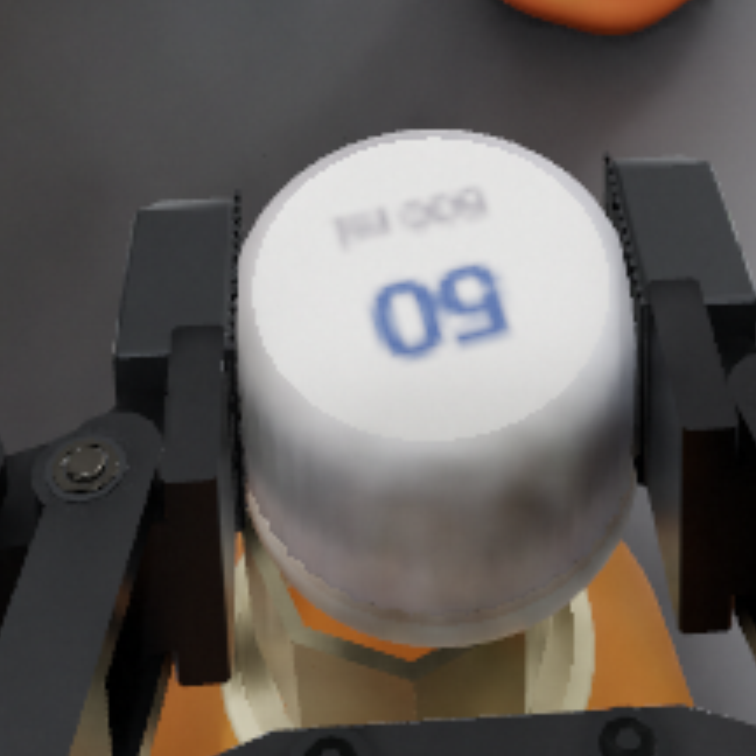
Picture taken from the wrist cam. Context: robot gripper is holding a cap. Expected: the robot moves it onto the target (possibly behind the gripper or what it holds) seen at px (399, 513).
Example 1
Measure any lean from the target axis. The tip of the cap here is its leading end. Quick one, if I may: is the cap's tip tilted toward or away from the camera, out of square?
Toward
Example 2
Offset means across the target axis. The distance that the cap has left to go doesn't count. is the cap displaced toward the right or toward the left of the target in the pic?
toward the right
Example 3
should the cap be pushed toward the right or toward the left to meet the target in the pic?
toward the left
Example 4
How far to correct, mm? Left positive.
4 mm
